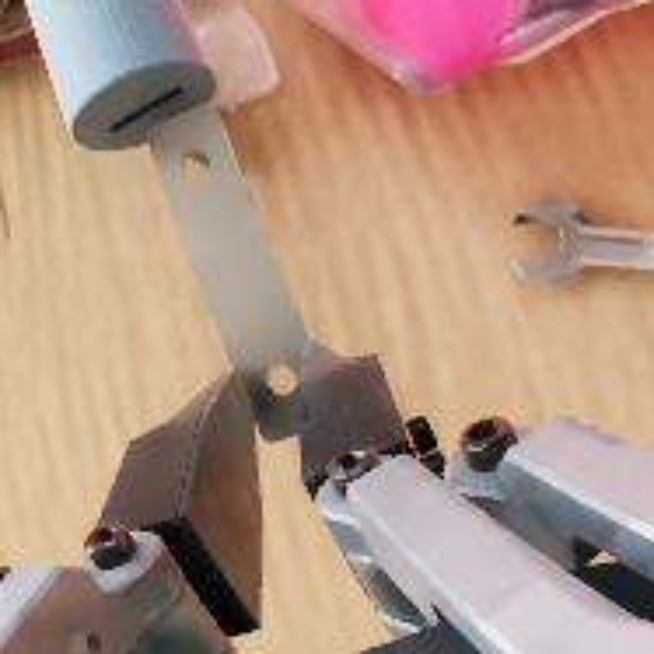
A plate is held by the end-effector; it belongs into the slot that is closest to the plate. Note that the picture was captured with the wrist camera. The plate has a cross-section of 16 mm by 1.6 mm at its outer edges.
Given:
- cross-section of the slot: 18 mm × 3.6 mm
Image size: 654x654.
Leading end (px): (178, 116)
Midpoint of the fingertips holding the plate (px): (277, 366)
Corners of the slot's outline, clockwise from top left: (105, 128), (178, 85), (185, 91), (113, 133)
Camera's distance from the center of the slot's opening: 14.7 cm
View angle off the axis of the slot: 63°
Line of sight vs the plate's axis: 71°
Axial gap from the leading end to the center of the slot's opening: 3.5 mm
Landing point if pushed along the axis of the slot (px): (172, 102)
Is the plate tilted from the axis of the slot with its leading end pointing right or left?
Right
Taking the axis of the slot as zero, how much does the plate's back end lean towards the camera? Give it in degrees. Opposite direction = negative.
-6
